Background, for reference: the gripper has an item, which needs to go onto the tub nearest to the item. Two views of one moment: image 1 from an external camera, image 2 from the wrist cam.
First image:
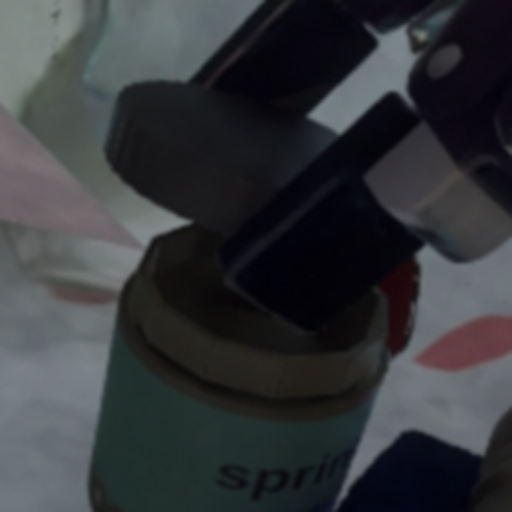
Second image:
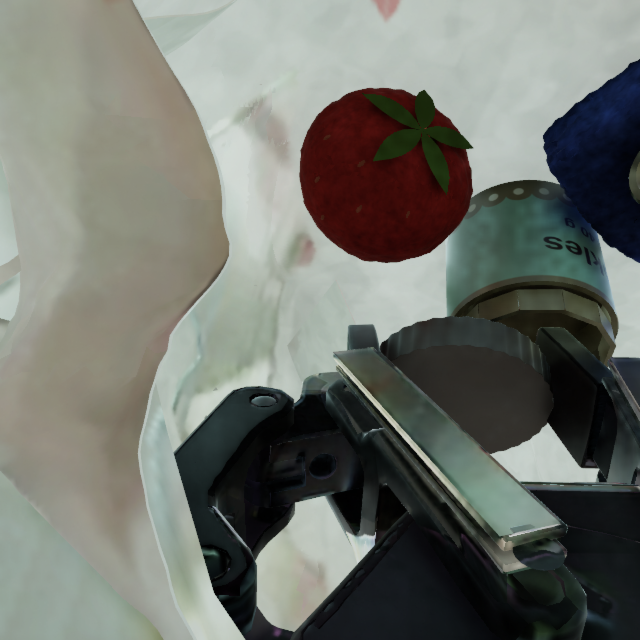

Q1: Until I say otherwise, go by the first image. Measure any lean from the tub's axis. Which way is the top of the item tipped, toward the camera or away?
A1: away
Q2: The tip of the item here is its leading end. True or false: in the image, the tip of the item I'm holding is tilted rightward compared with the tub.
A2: False
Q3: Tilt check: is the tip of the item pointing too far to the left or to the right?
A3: left
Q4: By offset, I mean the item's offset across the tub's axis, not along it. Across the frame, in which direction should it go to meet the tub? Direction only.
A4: right
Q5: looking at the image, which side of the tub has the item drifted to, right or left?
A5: left
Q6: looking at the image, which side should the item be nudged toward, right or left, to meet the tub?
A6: right
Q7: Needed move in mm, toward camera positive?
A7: 18.8 mm
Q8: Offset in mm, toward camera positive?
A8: -18.8 mm
